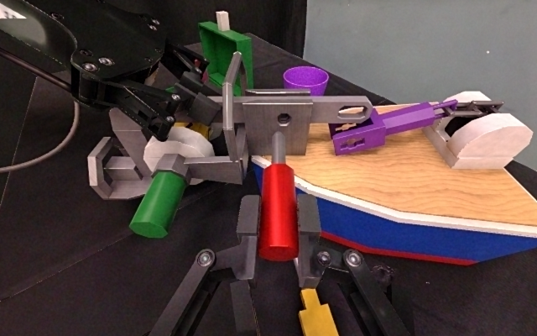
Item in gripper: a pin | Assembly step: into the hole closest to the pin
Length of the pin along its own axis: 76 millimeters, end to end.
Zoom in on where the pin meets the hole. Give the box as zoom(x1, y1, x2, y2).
zoom(230, 80, 330, 180)
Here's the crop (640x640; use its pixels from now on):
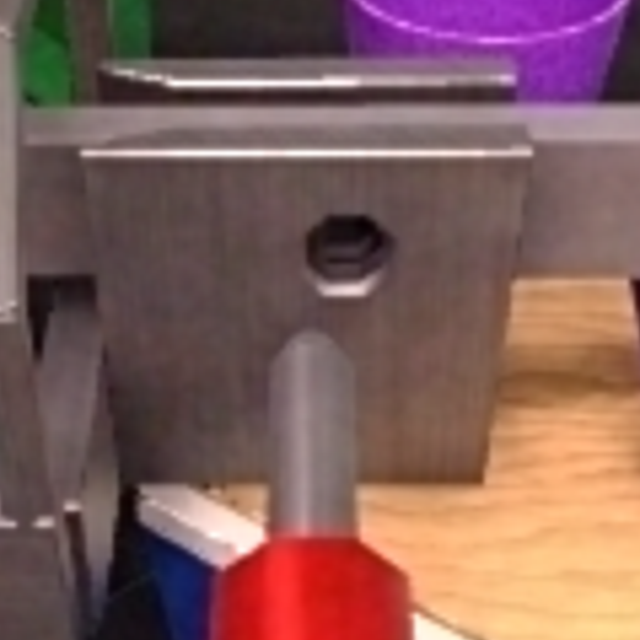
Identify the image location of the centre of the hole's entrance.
(347,255)
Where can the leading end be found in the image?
(311,345)
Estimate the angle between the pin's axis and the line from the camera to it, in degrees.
38.8 degrees
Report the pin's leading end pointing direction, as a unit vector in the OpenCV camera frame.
[0.03, -0.74, 0.67]
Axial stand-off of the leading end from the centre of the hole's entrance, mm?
26 mm
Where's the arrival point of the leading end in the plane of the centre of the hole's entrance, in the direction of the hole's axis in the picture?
(310,201)
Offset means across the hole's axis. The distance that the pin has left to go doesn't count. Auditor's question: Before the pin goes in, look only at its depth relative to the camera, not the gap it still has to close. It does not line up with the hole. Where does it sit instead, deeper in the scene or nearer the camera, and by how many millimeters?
Nearer the camera, 7 mm
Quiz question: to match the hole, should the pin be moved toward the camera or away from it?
Away from it
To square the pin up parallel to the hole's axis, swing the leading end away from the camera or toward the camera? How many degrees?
away, 0.6 degrees
